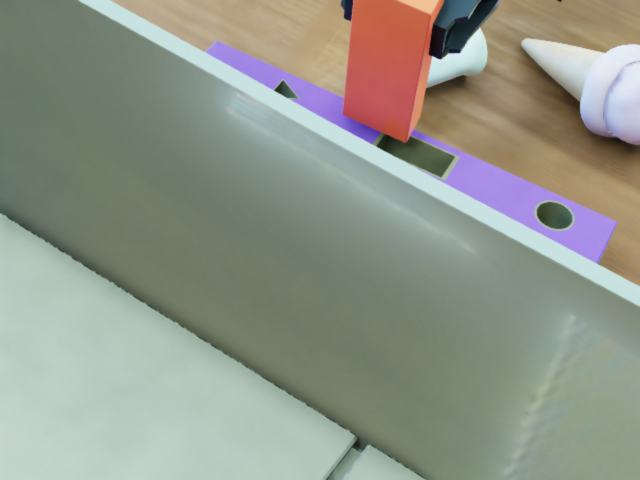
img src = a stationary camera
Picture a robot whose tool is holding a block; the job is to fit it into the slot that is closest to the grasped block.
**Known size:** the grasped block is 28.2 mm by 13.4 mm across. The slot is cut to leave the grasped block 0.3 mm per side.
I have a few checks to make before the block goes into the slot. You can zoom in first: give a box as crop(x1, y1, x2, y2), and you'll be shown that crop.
crop(220, 0, 530, 310)
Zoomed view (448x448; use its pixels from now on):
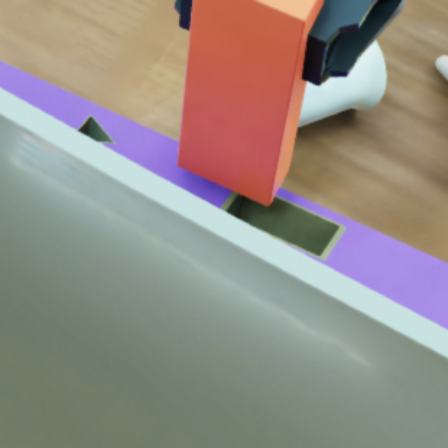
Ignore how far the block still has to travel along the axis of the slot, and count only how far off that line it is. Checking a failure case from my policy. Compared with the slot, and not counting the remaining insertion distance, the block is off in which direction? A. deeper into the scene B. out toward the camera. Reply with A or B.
A
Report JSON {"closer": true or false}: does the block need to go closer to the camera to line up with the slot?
{"closer": true}
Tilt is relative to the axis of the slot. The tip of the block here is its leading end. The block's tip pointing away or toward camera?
away
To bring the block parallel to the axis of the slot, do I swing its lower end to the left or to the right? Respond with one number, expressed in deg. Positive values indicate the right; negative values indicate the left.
-2
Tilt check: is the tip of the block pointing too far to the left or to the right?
right
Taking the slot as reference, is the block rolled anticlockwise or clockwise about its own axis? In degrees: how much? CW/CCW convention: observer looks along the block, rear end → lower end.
anticlockwise, 2°
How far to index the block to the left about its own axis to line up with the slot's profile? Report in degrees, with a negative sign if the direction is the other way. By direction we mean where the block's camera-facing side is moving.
2
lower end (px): [232, 168]
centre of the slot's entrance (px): [282, 219]
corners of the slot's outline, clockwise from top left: [246, 183], [340, 226], [319, 256], [224, 212]
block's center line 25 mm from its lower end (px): [240, 119]
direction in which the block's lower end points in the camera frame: [-0.03, 0.42, 0.91]
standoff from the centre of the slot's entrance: 4.1 mm
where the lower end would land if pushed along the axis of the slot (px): [230, 178]
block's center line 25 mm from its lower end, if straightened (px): [248, 99]
